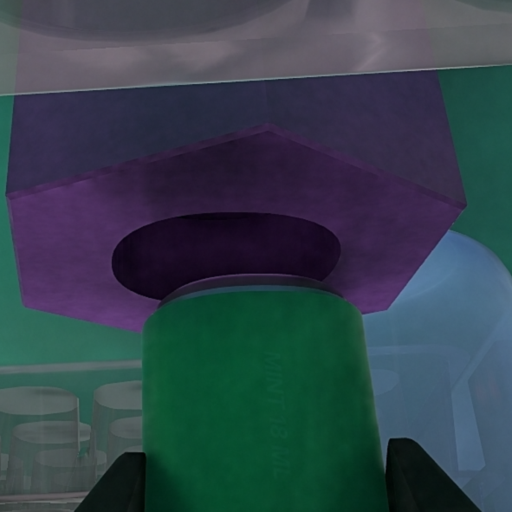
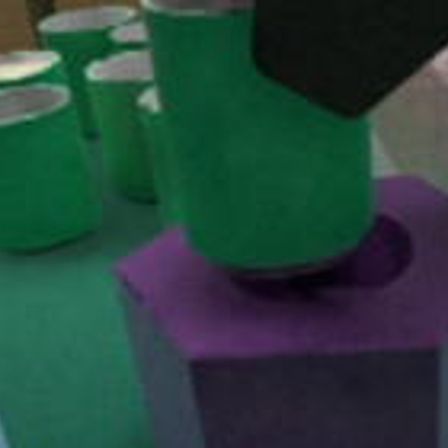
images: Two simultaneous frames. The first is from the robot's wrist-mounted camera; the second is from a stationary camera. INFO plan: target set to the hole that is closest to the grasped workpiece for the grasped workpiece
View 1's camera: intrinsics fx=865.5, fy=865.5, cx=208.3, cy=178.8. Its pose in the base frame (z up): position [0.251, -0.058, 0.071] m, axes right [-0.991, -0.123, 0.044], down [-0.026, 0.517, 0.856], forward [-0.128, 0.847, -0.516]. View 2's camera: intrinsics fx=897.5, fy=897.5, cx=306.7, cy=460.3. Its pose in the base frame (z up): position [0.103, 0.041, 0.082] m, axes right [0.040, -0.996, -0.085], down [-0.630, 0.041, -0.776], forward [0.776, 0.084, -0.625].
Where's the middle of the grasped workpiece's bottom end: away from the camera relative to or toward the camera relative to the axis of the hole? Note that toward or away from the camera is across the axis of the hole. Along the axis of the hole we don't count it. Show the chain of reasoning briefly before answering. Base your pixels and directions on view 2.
View 2: leading end at (282, 242), hole at (318, 251)
View 1: leading end at (249, 301), hole at (225, 263)
Let g be the gap along the axis, d the offset away from view 2's camera, and s the offset to the right in view 2
s ≈ -5.4 mm
In view 2 it looks 1.7 mm out along the axis: 0.9 g + 0.43 d + 0.01 s = 1.7
In view 1 it looks 3.0 mm across the axis (right is positive): -1.0 d + 0.08 s = 3.0
Solving: g = 3.6 mm, d = -3.4 mm
So: toward
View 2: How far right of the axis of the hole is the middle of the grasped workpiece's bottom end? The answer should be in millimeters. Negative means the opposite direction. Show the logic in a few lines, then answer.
Leading end at (282, 242), hole at (318, 251)
Gap along the axis ≈ 3.6 mm
Pushed straight in, it lands at (284, 264)
Its miss has a component of 35.2 px left
Scale that way ≈ 6.46 px/mm
Offset = 35.2 / 6.46 = 5.4 mm
So: -5.4
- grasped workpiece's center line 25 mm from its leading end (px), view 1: (262, 483)
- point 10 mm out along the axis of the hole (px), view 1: (229, 331)
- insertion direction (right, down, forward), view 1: [-0.04, -0.86, 0.52]
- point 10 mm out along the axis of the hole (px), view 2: (313, 189)
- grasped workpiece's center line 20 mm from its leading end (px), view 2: (266, 107)
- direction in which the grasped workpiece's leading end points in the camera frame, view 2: [0.09, 0.77, 0.63]
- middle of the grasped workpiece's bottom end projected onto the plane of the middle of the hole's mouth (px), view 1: (247, 278)
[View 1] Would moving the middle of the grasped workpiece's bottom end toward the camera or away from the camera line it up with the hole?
toward
